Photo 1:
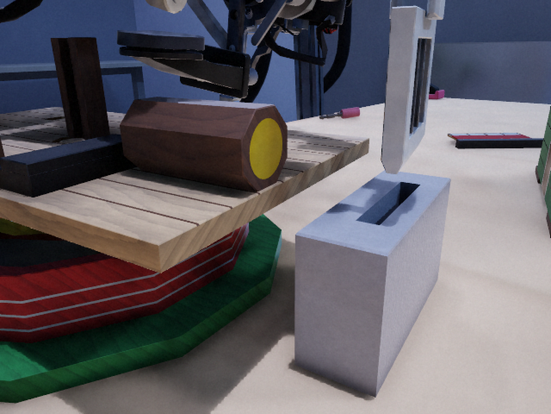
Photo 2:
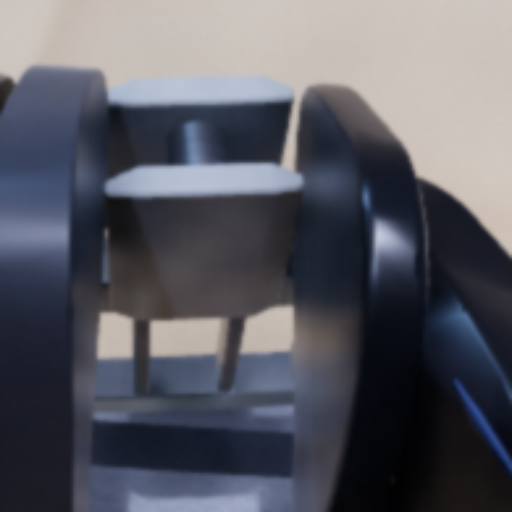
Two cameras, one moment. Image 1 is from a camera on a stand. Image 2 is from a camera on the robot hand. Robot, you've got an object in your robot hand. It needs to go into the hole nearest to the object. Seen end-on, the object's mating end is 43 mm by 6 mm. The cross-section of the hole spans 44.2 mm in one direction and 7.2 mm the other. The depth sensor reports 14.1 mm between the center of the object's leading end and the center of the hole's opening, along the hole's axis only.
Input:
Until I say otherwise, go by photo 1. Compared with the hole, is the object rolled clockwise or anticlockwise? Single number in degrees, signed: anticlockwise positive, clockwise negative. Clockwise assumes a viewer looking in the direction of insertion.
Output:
+6
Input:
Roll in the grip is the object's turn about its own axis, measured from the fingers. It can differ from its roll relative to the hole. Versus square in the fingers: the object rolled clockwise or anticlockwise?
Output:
anticlockwise
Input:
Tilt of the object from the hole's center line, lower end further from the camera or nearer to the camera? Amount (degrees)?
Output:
0°
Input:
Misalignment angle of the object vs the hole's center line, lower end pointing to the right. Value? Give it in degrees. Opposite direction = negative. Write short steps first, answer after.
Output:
Lower end at (404, 157)
30 mm back along its center line: (413, 56)
If it were straight, that would be at (413, 56)
The difference has a component of 0.3 px to the left
At about 3.59 px/mm, that's 0.3 / 3.59 = 0.1 mm
Its upper end leans asin(0.1 / 30) = 0° that way
Answer: 0
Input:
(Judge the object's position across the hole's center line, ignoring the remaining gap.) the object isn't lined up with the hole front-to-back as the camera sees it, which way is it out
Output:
back, away from the camera
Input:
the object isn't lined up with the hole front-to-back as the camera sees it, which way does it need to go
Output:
forward, toward the camera
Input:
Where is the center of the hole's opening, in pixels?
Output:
(391, 200)
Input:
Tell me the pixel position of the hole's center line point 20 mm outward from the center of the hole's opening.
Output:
(396, 139)
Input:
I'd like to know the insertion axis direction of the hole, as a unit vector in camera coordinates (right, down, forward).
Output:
[0.01, 0.94, 0.35]
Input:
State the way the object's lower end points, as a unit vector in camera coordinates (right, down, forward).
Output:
[0.02, 0.94, 0.35]
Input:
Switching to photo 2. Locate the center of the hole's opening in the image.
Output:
(190, 449)
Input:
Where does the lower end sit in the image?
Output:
(180, 400)
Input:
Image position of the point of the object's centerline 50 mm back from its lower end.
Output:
(195, 220)
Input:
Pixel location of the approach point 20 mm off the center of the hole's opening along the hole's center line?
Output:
(195, 400)
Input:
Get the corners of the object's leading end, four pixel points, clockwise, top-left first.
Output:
(32, 391), (325, 379), (328, 407), (32, 418)
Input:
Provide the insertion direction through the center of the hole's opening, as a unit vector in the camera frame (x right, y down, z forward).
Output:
[0.00, 0.52, 0.85]
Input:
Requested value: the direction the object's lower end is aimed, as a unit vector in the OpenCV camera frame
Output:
[-0.01, 0.52, 0.85]
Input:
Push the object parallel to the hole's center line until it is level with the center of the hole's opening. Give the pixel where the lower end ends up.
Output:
(178, 434)
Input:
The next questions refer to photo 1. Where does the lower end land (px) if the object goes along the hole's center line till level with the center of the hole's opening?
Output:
(400, 199)
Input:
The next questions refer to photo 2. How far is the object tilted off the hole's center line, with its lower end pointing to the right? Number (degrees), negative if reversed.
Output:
0
